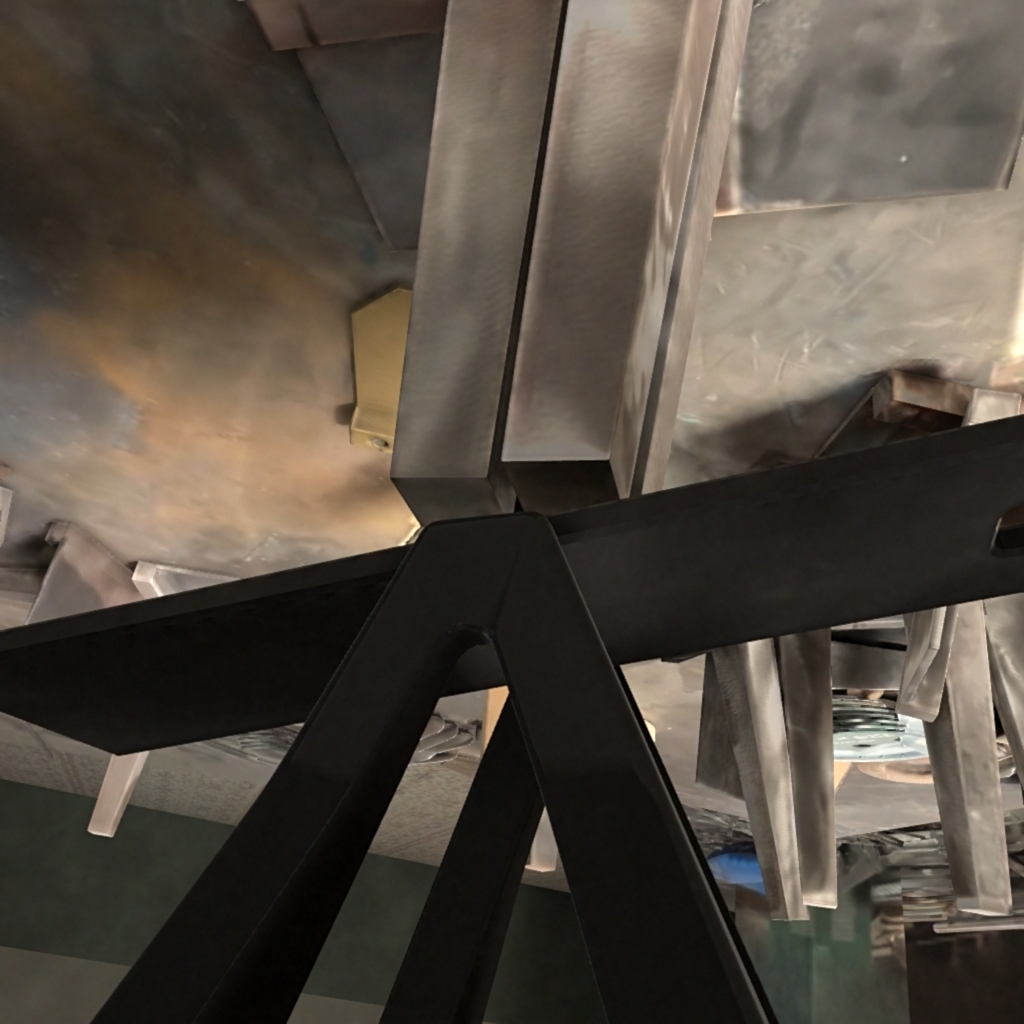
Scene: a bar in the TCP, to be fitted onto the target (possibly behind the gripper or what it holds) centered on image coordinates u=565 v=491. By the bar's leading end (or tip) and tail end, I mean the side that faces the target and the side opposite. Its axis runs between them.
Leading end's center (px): (518, 597)
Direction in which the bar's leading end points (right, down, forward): [-0.09, -0.85, 0.51]
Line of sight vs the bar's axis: 64.7°
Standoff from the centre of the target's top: 20.1 mm
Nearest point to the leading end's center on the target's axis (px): (548, 614)
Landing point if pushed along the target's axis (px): (537, 472)

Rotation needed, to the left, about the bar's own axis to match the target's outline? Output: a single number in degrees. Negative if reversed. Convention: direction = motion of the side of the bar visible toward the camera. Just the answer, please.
-1.3

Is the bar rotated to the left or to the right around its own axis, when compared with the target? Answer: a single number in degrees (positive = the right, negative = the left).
-1.3

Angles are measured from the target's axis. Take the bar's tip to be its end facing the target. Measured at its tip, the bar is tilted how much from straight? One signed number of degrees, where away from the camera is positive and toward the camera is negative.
+2.6°

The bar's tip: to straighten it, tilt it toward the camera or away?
Toward, by 2.6°.

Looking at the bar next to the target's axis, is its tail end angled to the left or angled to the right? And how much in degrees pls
13.0° right

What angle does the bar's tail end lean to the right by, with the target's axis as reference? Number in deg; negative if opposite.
13.0

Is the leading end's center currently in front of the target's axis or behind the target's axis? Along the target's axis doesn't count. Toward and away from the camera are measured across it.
In front

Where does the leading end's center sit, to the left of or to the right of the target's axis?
Left

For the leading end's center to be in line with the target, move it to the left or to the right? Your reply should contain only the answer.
Right
